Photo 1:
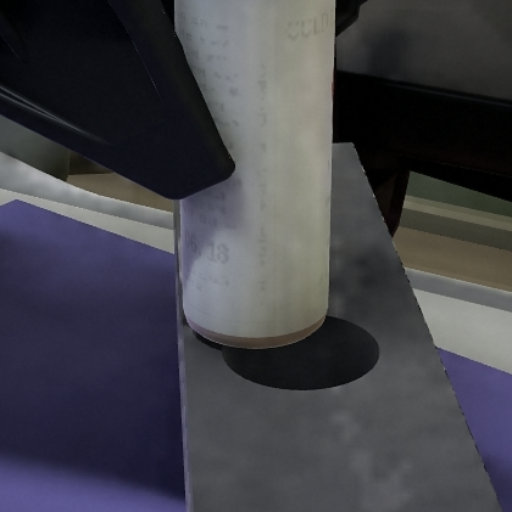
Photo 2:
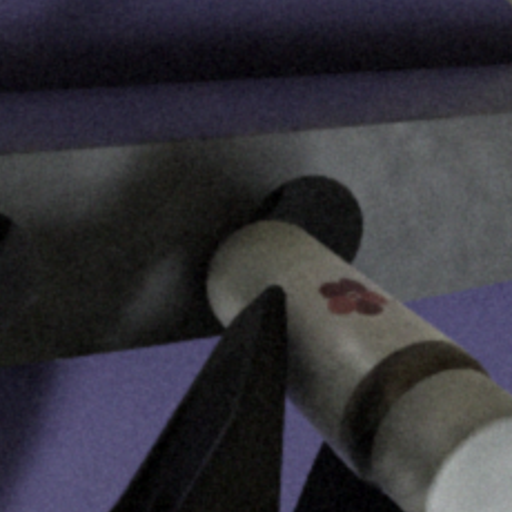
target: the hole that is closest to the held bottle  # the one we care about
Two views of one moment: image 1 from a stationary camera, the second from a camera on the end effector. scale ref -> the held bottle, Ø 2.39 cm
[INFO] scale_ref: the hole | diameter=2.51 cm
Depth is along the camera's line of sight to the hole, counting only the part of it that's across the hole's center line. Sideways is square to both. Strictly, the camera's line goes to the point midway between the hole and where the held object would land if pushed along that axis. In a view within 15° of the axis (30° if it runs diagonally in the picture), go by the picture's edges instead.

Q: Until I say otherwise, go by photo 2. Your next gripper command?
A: Shift the held bottle 12 mm toward the top of the picture and 2 mm to the far side. Then push it straight in.
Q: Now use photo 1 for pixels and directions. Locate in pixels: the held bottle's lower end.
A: (255, 318)
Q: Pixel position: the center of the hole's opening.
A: (300, 349)
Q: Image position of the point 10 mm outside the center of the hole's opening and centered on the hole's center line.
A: (301, 293)
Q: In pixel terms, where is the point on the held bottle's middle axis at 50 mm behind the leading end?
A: (255, 22)
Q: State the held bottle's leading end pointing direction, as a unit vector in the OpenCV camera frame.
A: [0.00, 0.90, 0.43]
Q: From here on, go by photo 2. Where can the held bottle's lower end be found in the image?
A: (261, 274)
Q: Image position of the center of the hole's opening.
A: (306, 236)
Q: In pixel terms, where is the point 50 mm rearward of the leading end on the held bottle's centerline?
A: (388, 392)
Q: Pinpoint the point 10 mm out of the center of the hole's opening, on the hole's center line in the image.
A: (328, 253)
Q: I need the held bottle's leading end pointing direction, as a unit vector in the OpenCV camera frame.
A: [-0.49, -0.17, 0.86]
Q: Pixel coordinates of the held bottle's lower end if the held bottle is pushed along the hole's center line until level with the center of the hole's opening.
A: (259, 273)
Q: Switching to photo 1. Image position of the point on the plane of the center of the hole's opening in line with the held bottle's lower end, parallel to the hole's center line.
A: (255, 322)
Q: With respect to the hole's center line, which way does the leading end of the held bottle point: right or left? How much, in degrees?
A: 0 degrees
